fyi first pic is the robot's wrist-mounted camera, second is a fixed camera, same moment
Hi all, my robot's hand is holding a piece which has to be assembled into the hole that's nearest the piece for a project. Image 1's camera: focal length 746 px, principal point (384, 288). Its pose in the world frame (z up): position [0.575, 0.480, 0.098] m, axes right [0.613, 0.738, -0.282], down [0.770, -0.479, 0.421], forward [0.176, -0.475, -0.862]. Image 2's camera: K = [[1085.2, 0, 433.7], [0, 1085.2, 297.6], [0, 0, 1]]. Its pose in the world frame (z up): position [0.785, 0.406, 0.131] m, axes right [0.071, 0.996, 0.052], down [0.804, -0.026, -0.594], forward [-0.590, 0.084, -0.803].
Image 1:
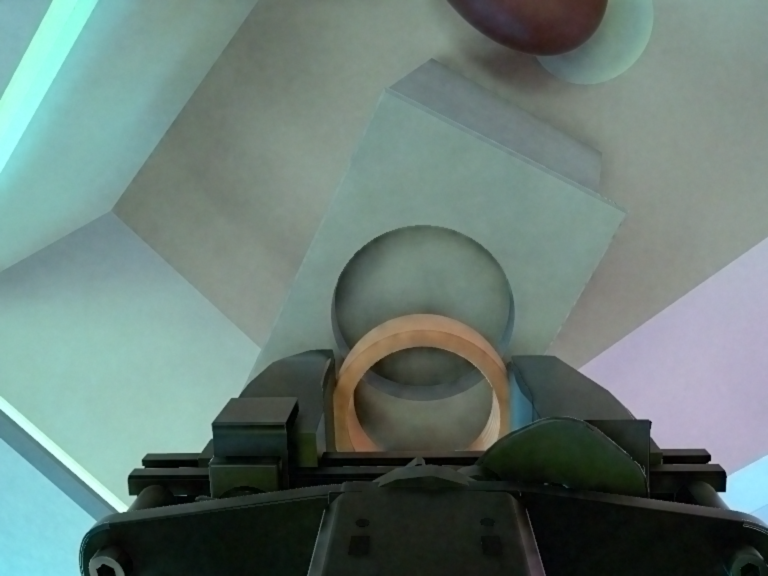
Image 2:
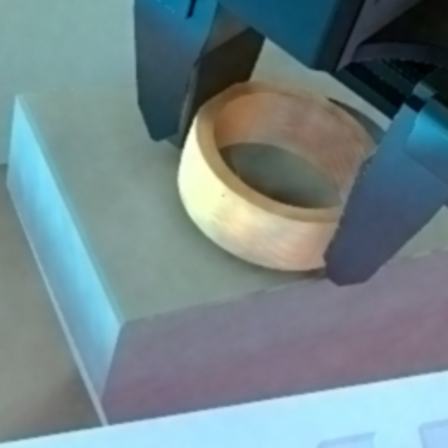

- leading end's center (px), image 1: (422, 397)
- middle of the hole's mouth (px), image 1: (422, 315)
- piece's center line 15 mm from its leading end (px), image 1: (423, 420)
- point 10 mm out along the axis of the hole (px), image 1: (423, 329)
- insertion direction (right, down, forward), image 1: [0.03, -0.26, 0.97]
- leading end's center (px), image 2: (272, 198)
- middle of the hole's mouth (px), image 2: (321, 160)
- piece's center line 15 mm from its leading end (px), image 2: (293, 148)
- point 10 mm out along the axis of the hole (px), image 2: (334, 130)
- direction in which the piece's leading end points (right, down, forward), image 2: [-0.39, 0.61, 0.69]
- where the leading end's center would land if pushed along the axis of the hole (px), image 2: (270, 202)
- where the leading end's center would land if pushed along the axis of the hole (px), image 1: (422, 394)
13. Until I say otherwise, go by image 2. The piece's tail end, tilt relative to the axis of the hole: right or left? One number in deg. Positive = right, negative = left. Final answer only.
+1
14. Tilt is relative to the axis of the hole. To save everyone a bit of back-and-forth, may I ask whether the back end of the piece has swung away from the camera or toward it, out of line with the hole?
Away
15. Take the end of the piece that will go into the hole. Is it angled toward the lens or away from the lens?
Toward the lens
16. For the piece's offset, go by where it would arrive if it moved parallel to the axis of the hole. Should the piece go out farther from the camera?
Yes
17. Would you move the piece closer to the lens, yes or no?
No
